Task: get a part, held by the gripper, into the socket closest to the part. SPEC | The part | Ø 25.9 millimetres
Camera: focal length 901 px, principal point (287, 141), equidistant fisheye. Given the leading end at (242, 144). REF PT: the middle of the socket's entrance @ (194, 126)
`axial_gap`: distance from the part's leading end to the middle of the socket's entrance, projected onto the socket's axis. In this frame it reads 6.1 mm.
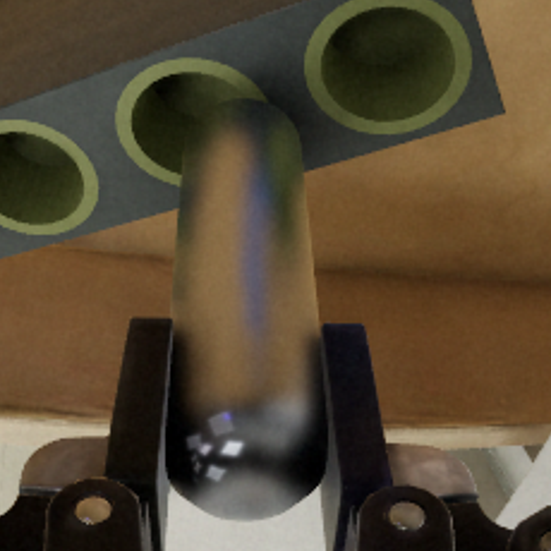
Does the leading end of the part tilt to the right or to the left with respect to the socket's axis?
Left

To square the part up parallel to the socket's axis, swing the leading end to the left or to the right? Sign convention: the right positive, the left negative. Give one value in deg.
3.2

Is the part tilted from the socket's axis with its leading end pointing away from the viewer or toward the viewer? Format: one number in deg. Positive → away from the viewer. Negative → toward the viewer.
4.3

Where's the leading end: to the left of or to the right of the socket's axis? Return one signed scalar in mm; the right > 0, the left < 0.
11.3
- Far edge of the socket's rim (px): (188, 176)
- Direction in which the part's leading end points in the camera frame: [-0.05, -0.54, 0.84]
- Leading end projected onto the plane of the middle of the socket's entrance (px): (244, 128)
